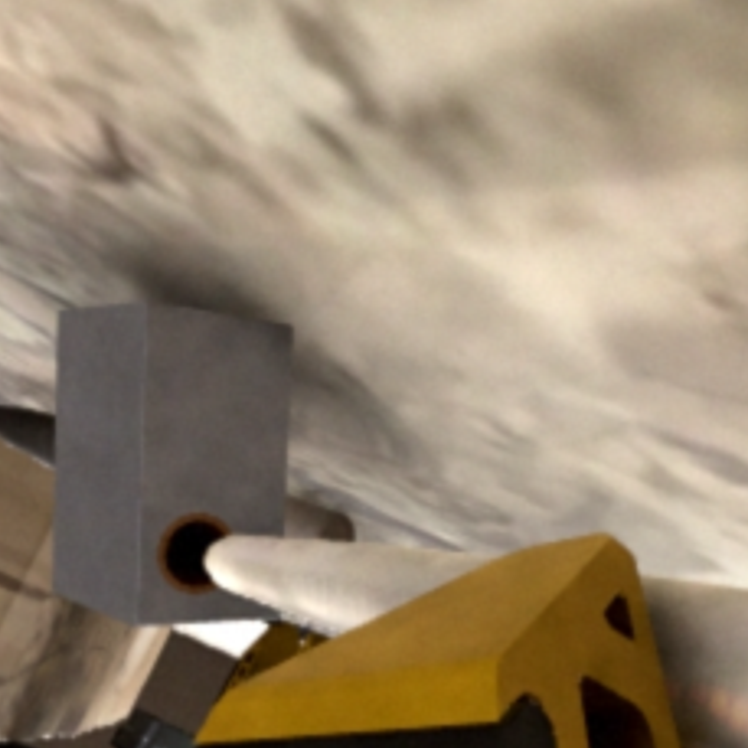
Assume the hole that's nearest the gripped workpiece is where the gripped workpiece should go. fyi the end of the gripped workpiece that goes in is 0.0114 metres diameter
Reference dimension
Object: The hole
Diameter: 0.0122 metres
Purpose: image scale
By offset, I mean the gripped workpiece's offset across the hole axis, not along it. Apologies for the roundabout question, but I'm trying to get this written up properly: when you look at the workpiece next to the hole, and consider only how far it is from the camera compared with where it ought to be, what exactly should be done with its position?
Move it farther from the camera
